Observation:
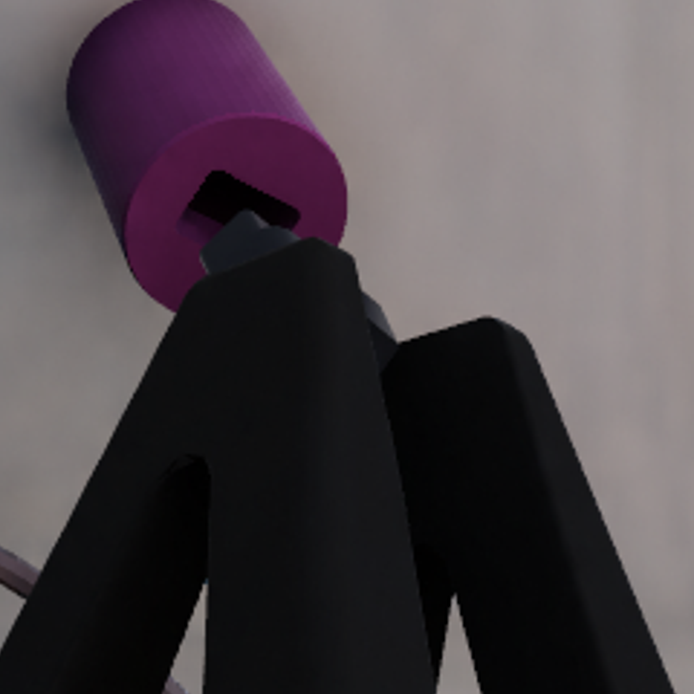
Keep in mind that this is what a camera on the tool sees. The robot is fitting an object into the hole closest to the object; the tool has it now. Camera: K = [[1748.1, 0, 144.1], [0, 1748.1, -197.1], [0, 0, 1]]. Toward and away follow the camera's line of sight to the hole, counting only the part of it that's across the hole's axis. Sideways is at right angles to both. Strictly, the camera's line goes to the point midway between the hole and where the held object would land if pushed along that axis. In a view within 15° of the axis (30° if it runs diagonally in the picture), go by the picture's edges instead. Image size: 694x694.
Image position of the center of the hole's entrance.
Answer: [238, 221]
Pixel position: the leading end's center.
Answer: [256, 259]
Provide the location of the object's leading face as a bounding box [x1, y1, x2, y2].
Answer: [194, 205, 316, 311]
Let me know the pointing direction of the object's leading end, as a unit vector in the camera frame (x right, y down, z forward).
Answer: [-0.24, -0.34, 0.91]
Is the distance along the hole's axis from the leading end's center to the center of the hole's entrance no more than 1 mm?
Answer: No
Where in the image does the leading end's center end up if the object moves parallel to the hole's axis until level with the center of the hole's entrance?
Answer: [210, 174]
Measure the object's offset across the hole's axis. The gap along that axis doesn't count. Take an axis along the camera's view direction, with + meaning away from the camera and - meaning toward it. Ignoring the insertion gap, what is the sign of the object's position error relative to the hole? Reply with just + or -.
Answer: -
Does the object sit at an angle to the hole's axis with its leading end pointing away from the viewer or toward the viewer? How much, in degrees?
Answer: 3° toward
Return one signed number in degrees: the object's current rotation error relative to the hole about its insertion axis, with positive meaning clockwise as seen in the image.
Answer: 12
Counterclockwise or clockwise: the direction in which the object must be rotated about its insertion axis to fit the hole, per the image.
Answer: counterclockwise
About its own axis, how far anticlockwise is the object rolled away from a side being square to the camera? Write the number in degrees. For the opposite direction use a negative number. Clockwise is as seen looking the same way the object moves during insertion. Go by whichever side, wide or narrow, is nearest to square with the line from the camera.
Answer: 19
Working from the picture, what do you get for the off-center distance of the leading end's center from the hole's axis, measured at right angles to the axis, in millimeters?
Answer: 5.5
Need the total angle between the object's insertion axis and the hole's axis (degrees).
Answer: 3
